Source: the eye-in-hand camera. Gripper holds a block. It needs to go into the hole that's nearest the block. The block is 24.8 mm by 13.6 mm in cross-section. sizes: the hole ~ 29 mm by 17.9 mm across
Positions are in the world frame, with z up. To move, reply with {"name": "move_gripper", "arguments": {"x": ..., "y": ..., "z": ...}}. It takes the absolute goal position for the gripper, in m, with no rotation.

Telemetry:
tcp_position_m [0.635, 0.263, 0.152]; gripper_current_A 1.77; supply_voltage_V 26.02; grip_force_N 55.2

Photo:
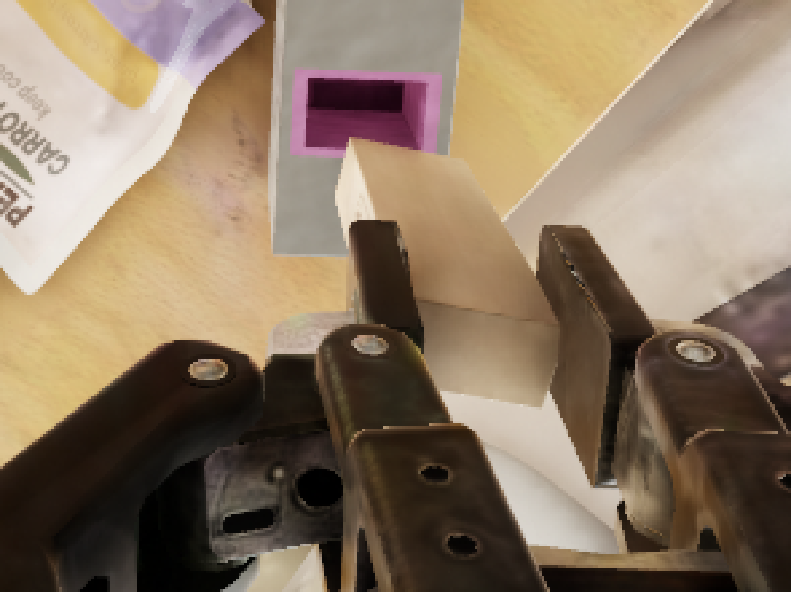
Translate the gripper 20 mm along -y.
{"name": "move_gripper", "arguments": {"x": 0.635, "y": 0.243, "z": 0.152}}
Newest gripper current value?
1.77 A
